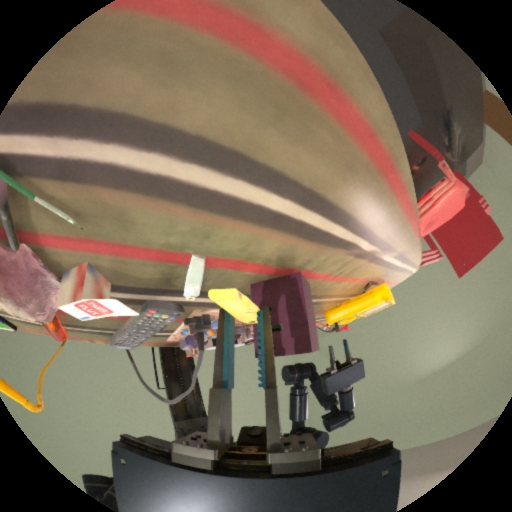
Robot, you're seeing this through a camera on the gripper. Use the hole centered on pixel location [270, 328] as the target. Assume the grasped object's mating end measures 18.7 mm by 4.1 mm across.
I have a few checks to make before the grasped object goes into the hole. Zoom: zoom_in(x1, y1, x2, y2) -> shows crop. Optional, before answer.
zoom_in(180, 240, 300, 360)
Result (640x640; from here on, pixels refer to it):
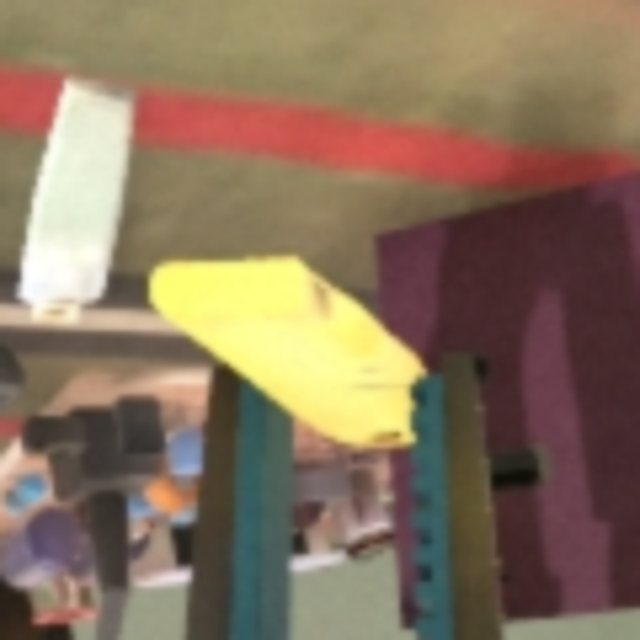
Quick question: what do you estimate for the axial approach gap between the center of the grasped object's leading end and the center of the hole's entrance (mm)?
19.9 mm
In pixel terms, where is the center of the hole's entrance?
(482, 473)
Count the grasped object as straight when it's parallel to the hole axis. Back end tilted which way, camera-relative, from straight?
Toward the camera.
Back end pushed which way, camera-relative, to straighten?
Away from the camera.
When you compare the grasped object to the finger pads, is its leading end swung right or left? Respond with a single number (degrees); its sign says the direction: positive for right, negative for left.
2
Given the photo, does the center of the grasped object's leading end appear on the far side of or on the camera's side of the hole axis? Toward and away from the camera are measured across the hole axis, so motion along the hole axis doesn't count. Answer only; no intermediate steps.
Far side
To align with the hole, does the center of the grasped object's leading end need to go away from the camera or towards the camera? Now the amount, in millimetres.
Towards, 7.0 mm
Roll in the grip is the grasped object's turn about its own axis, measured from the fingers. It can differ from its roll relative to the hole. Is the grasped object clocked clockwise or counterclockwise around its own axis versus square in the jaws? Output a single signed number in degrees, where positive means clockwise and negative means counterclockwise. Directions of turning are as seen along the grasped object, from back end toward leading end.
-1
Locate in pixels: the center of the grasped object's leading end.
(400, 433)
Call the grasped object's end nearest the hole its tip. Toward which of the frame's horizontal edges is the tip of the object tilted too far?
Toward the bottom edge
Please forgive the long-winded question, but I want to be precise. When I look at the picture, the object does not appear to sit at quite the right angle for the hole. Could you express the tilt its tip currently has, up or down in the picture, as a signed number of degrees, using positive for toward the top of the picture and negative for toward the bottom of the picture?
-5°
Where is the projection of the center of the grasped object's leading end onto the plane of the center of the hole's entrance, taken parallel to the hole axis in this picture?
(451, 445)
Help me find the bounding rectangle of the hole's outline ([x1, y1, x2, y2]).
[427, 448, 540, 497]
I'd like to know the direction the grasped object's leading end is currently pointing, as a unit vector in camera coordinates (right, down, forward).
[0.15, 0.44, 0.88]
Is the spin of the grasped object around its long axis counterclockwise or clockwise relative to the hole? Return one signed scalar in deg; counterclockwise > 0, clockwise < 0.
-1
